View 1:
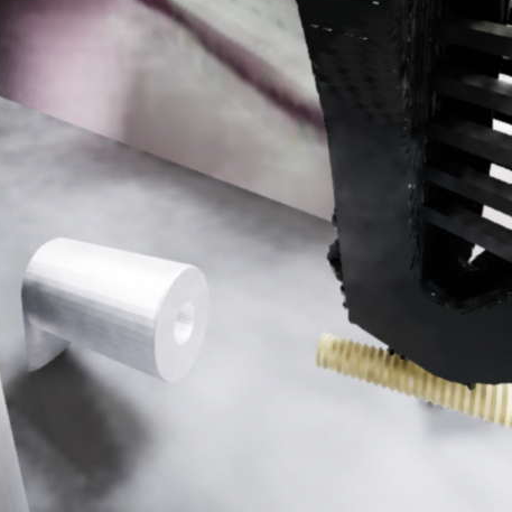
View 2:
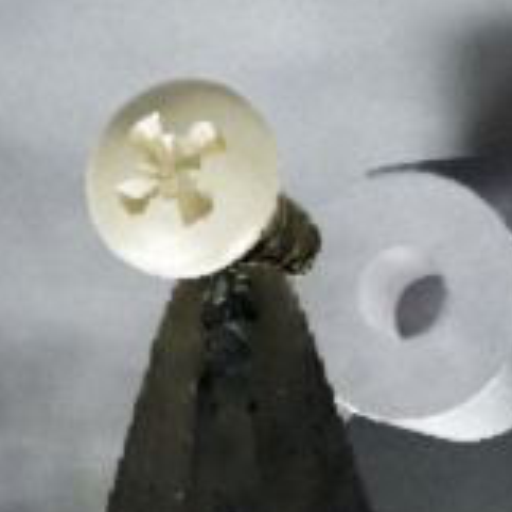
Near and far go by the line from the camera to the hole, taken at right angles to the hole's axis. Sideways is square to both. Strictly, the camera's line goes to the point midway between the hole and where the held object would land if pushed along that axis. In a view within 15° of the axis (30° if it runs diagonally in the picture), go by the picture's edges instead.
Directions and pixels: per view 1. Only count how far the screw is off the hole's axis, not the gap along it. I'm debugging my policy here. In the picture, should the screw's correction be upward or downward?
Downward
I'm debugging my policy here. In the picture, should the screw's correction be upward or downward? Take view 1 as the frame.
Downward
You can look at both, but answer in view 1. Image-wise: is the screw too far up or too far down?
Too far up
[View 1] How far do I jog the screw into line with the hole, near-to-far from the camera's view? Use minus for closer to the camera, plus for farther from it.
-4.3 mm
